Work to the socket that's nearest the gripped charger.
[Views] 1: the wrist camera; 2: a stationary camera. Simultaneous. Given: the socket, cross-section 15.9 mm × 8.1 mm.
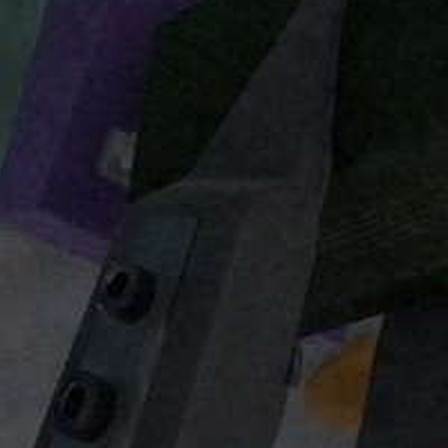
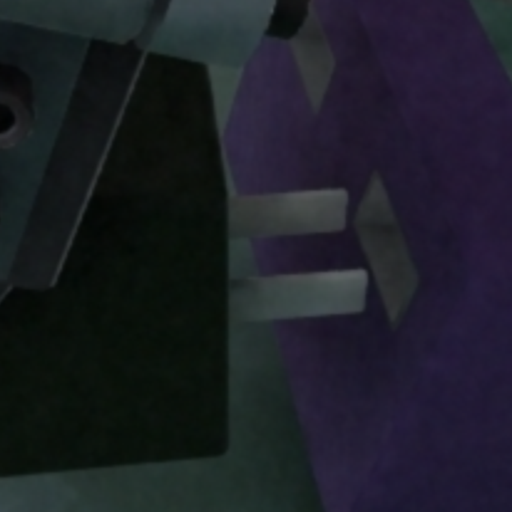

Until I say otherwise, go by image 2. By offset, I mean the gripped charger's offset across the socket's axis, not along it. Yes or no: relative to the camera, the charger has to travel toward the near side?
No
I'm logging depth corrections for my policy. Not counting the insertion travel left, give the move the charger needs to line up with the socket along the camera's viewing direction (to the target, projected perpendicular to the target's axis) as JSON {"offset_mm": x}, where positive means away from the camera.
{"offset_mm": 2}
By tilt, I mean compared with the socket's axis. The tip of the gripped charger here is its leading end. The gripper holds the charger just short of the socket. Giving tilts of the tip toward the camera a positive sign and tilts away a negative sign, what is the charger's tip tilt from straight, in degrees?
+13°
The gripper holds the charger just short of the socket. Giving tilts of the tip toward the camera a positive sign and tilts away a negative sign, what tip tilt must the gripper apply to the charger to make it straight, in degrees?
-13°
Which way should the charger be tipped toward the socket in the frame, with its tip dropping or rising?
dropping
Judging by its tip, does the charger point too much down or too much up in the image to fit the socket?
up
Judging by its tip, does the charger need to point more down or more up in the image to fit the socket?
down
